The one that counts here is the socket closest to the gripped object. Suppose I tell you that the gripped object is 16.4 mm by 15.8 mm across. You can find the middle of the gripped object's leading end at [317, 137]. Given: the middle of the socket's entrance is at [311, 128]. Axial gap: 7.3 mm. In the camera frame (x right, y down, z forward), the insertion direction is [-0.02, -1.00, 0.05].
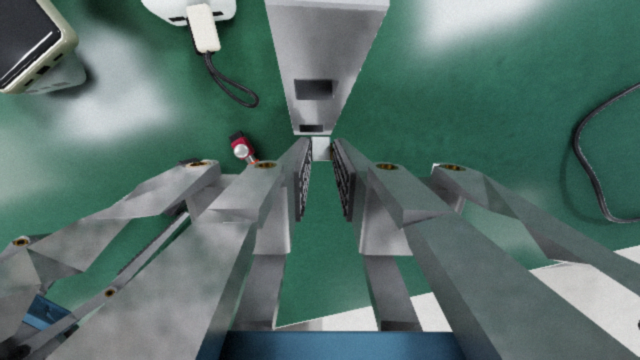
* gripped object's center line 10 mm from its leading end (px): [318, 151]
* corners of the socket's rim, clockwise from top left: [298, 124], [325, 124], [323, 132], [299, 132]
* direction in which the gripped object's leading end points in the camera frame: [-0.03, -0.99, -0.13]
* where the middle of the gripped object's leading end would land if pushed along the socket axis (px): [317, 127]

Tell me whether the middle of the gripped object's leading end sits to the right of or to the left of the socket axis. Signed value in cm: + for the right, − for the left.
+0.4

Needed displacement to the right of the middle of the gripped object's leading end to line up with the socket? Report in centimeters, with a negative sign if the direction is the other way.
-0.4

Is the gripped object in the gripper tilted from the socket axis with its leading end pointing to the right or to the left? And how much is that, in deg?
1° left

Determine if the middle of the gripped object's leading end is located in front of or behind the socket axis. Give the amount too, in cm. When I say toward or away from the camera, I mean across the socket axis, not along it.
Hard to tell from this view: probably between 0.8 cm in front and 0.2 cm behind. A closer look or another angle would help.

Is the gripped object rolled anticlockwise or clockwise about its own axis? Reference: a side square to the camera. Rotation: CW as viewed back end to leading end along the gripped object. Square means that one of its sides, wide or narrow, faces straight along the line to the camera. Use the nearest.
clockwise

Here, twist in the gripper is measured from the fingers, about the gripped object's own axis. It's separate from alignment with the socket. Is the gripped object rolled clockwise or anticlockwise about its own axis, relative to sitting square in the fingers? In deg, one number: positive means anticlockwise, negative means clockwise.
-25

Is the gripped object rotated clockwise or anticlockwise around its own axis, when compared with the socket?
clockwise

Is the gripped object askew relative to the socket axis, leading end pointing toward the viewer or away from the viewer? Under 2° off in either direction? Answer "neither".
toward
